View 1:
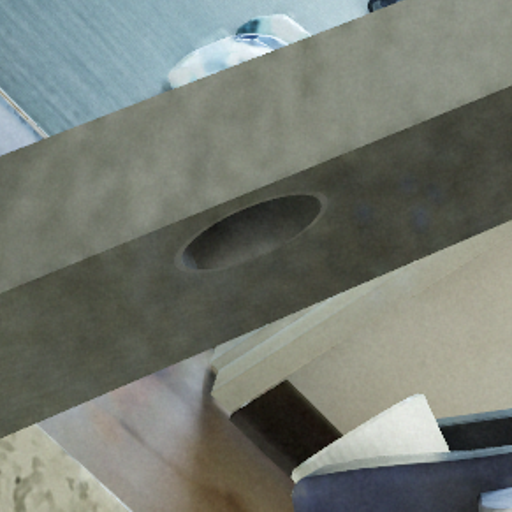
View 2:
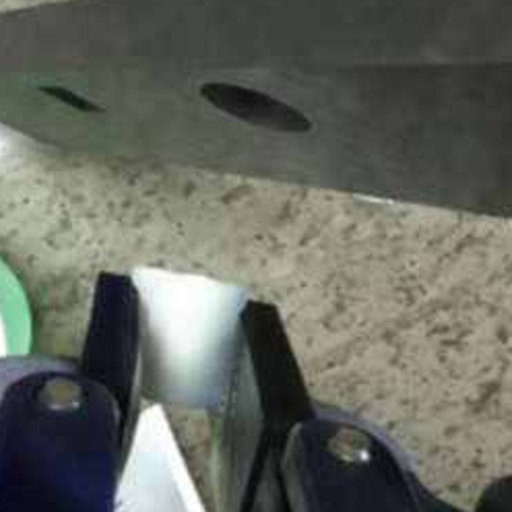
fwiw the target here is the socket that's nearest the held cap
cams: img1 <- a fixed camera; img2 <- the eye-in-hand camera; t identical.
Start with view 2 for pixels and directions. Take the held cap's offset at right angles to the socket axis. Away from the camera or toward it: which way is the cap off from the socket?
toward

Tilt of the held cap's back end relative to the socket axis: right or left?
Right

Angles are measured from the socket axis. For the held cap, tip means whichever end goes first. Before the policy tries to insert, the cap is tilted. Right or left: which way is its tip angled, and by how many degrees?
Left, 10 degrees

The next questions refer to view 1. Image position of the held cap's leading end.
[355, 431]

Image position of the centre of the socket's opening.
[252, 233]

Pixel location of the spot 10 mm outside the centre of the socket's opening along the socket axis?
[281, 299]

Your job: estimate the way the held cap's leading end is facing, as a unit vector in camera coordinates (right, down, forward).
[-0.52, -0.83, 0.22]

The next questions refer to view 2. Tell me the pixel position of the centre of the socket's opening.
[254, 109]

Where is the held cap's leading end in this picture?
[191, 276]

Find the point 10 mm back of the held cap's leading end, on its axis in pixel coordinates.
[180, 339]

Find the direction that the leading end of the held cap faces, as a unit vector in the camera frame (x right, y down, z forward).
[0.18, -0.98, 0.11]

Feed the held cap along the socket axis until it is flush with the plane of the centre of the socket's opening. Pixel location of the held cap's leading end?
[256, 105]

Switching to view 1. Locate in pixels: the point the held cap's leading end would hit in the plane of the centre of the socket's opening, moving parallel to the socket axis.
[265, 223]

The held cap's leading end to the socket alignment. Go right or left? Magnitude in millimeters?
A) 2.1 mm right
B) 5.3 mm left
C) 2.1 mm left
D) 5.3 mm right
C

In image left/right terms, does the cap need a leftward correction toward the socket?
Yes
